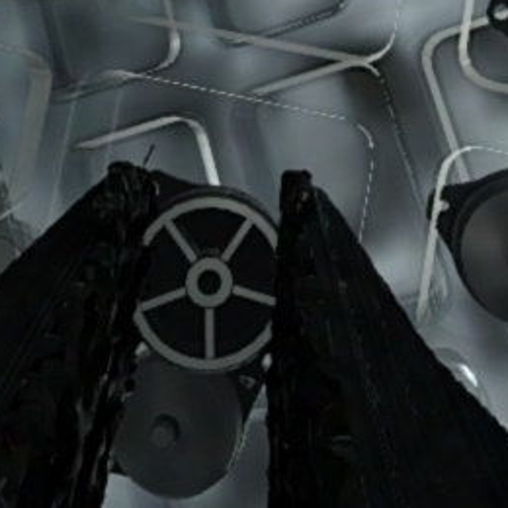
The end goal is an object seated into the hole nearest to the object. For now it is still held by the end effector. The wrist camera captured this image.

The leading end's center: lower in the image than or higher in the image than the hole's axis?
Lower
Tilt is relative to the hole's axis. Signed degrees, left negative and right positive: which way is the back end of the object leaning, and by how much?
+16.1°
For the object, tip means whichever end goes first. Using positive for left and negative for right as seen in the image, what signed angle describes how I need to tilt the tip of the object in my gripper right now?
-16.1°
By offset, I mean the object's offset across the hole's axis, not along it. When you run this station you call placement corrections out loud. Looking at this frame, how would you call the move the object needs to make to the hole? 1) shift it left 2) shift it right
1
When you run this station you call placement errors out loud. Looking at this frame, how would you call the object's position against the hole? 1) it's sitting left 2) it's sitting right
2
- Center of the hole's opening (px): (207, 191)
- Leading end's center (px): (210, 270)
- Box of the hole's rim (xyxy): [44, 61, 381, 337]
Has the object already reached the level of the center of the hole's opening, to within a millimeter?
No
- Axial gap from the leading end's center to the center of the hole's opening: 13.6 mm
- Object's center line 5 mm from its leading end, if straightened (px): (196, 281)
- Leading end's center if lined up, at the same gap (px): (173, 208)
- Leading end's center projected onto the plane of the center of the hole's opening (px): (240, 246)
